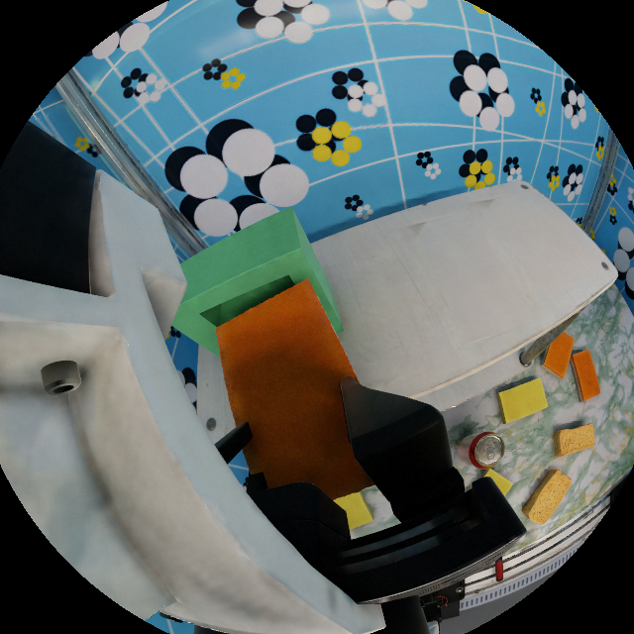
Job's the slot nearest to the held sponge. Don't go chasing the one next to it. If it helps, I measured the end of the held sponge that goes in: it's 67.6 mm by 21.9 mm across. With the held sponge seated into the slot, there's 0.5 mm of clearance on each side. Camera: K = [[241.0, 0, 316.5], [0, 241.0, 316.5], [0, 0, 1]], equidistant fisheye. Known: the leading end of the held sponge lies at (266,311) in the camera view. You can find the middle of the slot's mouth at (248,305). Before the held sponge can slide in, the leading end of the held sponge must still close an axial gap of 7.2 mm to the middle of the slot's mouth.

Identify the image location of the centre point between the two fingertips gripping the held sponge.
(300,405)
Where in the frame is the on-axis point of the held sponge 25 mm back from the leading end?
(277,344)
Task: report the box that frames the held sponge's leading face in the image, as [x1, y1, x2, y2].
[215, 277, 317, 339]
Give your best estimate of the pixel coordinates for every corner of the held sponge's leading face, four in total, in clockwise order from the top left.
(215,328), (307,277), (317,295), (233,339)
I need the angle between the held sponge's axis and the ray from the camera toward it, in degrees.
55
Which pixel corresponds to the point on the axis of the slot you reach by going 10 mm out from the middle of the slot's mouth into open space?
(249,317)
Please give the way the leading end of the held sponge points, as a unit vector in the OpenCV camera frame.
[-0.36, -0.80, 0.49]
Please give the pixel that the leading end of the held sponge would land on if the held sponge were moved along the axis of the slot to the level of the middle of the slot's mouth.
(265,302)
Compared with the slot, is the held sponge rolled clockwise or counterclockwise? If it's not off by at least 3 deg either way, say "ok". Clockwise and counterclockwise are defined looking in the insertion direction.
ok
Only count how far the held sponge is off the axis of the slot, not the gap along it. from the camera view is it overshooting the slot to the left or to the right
to the right
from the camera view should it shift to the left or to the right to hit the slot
to the left
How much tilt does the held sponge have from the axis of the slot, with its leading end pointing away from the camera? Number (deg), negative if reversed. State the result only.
-2
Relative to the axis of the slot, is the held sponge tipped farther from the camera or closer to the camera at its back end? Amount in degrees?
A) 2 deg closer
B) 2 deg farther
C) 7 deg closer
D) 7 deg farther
B
